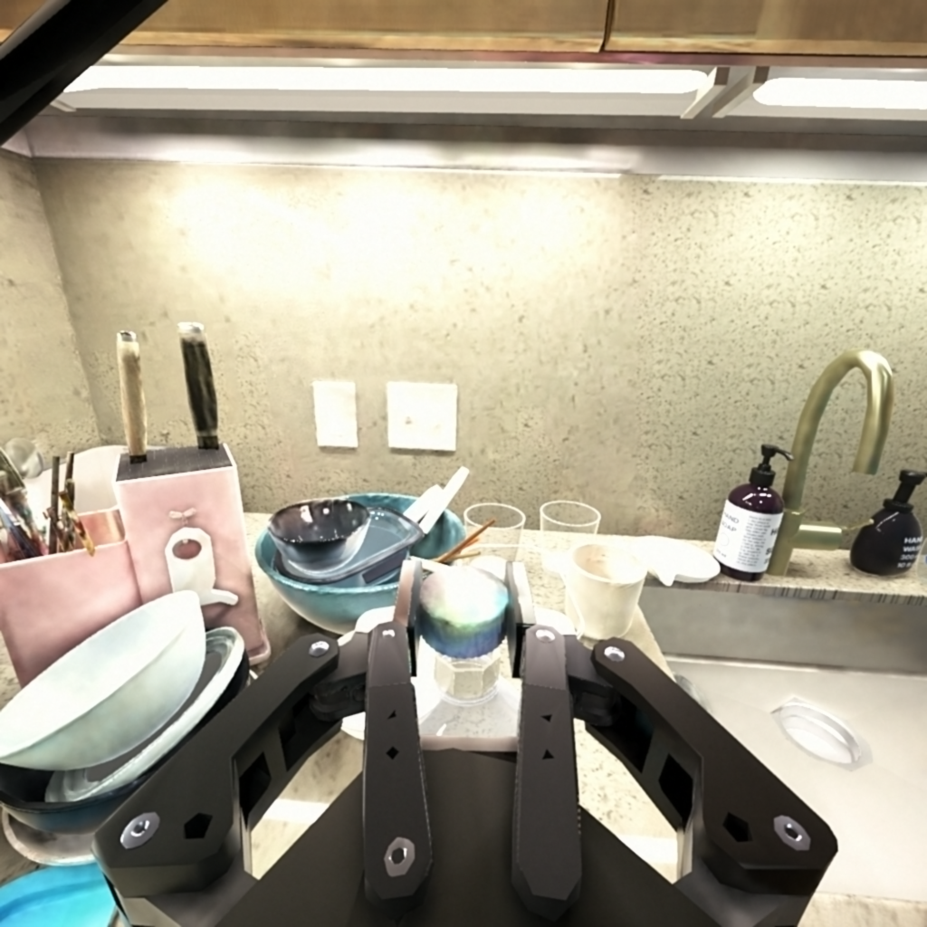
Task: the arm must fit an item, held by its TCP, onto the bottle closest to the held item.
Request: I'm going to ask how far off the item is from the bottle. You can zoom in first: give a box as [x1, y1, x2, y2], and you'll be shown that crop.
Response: [350, 560, 570, 780]
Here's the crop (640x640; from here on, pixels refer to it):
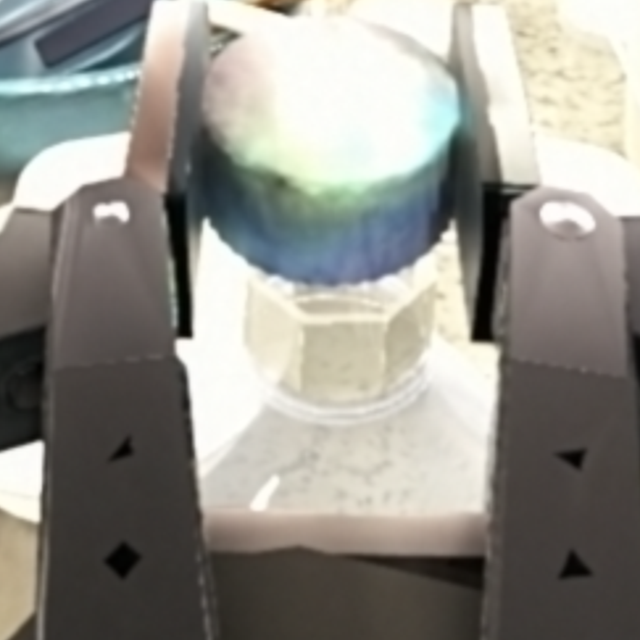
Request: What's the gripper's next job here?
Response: Swing the item's top 4 degrees farther from the camera, pivoting on its lower end. Shift the item 2 mm right and 9 mm farther from the camera. Then slide it straight on.
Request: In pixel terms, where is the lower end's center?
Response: (328, 185)
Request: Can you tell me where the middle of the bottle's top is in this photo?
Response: (339, 250)
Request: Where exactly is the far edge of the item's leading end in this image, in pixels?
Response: (332, 98)
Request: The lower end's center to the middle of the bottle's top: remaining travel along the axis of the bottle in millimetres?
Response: 18 mm
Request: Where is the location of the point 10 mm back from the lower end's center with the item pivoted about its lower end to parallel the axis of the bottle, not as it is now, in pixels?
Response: (330, 120)
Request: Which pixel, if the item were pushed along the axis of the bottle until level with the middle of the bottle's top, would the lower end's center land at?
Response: (322, 298)
